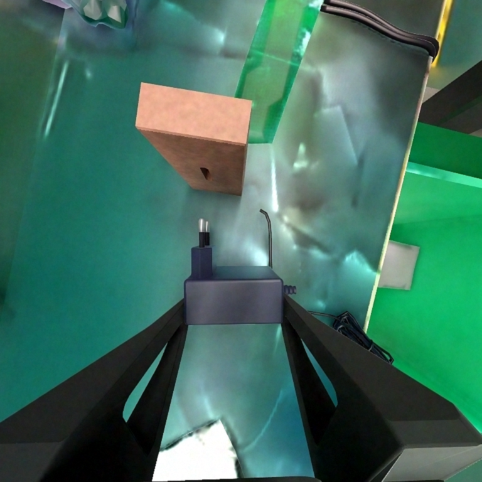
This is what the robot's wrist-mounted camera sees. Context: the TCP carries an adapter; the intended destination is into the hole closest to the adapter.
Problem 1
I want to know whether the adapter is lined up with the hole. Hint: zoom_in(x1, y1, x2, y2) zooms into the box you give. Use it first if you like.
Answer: zoom_in(70, 110, 320, 360)
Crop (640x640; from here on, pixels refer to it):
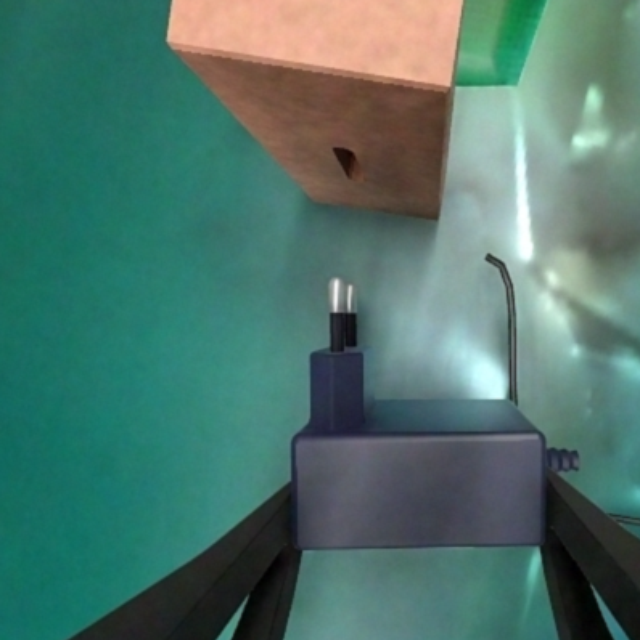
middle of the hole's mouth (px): (350, 166)
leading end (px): (343, 280)
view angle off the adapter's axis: 85.2°
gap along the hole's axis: 30.3 mm
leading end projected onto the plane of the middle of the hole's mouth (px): (359, 171)

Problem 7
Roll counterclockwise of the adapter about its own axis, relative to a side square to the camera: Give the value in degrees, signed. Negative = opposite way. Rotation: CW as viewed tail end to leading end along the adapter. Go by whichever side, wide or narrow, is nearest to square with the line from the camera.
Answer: 11.1

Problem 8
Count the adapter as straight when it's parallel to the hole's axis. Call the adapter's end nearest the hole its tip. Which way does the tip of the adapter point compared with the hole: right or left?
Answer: Left

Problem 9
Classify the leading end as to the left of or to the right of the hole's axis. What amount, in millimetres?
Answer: right, 2.5 mm

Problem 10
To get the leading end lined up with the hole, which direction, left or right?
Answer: left
